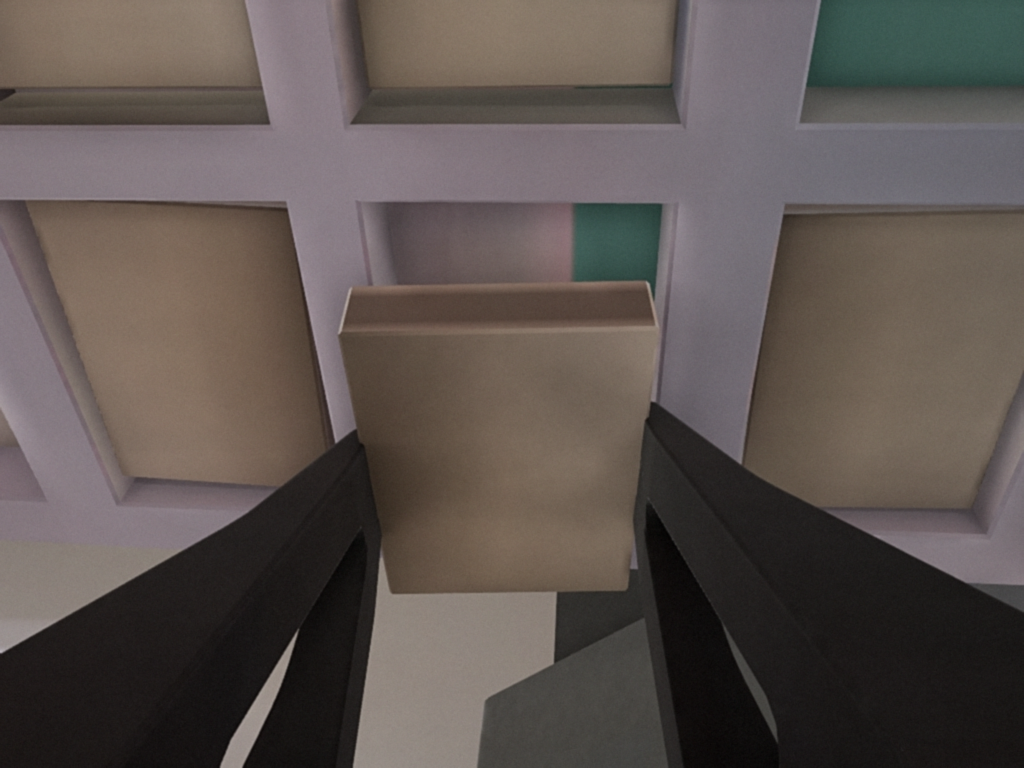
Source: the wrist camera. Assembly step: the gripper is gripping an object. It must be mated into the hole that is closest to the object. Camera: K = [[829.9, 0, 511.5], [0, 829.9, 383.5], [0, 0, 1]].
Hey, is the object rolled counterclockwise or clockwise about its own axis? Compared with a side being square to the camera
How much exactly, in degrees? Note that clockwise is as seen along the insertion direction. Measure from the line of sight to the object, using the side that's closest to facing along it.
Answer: counterclockwise, 2 degrees
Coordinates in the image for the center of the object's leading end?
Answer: [504, 430]
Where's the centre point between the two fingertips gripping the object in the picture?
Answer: [504, 452]
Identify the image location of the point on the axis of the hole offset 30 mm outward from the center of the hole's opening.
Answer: [502, 534]
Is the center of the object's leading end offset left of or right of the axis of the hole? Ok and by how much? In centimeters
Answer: left, 0.14 cm
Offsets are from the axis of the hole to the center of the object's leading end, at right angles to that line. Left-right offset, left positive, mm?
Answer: 1.4 mm
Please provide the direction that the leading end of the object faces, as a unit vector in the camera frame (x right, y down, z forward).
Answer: [0.00, -0.66, 0.75]
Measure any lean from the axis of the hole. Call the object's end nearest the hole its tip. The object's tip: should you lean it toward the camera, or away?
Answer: away
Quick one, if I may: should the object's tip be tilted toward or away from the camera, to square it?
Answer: Away
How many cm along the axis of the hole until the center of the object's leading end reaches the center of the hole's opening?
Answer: 0.48 cm
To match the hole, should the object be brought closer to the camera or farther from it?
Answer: Closer
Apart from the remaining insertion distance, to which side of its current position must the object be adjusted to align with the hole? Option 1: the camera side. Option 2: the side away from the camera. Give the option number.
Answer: 1
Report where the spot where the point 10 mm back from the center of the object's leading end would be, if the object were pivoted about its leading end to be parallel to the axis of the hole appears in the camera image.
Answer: [498, 478]
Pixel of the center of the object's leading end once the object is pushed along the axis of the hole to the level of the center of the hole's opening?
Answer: [507, 410]
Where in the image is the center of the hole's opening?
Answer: [520, 382]
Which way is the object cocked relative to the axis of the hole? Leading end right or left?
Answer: left
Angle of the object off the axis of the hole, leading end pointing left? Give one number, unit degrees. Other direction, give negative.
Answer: 5
